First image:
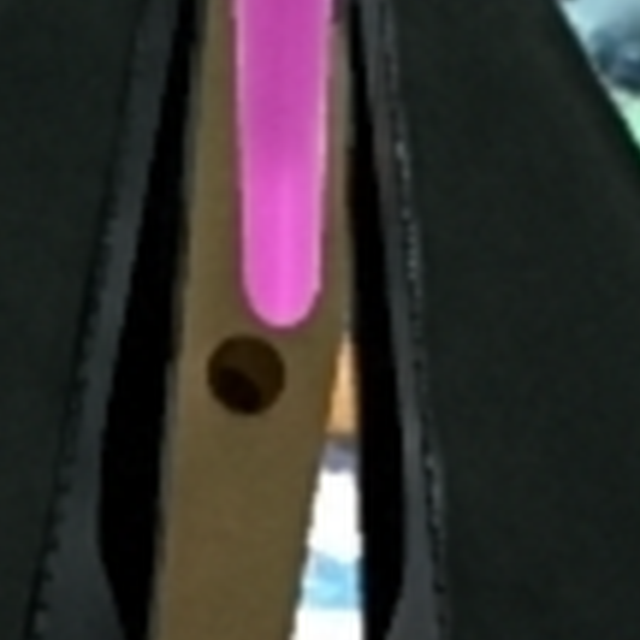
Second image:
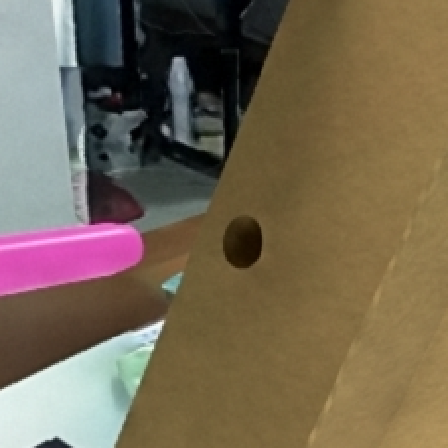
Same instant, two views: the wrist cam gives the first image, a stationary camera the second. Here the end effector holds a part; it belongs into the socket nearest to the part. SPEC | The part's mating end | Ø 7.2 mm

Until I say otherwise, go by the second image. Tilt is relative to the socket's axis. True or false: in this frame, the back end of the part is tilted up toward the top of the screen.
False
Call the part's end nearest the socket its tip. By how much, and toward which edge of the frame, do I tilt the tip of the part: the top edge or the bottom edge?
10° toward the bottom edge
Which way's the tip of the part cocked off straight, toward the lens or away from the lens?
Away
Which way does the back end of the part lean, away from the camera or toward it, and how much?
Toward the camera, 8 degrees.
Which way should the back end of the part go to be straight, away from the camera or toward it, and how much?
Away from the camera, 8 degrees.
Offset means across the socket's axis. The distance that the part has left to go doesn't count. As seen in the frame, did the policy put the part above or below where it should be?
Below
